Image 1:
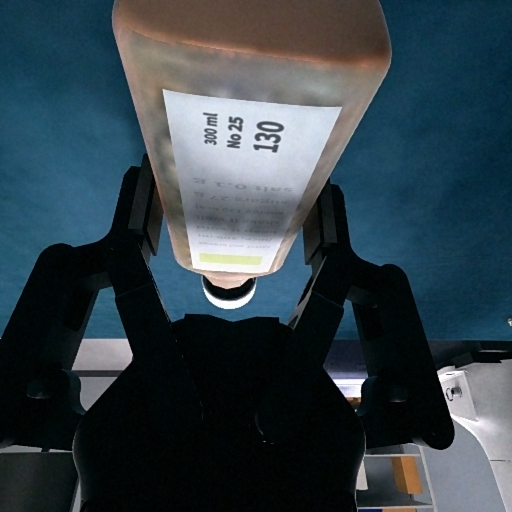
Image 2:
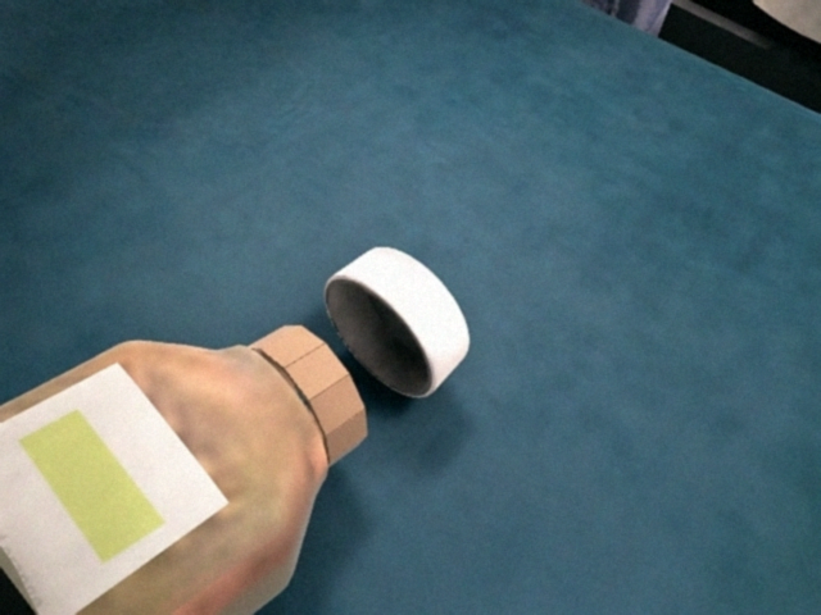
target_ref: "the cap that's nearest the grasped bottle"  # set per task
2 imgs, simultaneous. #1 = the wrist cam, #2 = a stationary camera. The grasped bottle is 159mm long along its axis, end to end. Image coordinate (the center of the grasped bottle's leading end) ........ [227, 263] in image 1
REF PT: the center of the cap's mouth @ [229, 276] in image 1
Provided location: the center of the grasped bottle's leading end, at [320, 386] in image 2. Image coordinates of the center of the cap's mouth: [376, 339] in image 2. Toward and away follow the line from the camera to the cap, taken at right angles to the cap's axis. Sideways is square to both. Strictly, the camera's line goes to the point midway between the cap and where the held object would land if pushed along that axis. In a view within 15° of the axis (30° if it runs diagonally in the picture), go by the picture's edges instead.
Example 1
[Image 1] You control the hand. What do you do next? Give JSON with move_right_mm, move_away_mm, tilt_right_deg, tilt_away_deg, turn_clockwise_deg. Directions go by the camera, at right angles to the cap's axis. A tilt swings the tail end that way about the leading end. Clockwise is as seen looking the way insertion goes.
{"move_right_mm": 0.5, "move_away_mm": 1.7, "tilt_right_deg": -4, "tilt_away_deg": 8, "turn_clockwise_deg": 0}
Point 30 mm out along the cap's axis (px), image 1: [228, 254]
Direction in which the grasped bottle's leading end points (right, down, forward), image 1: [-0.13, 0.40, 0.91]
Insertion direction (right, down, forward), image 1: [-0.04, 0.53, 0.85]
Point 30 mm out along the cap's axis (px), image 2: [293, 412]
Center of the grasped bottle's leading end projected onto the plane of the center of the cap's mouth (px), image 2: [377, 336]
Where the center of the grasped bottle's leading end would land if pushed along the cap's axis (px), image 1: [228, 278]
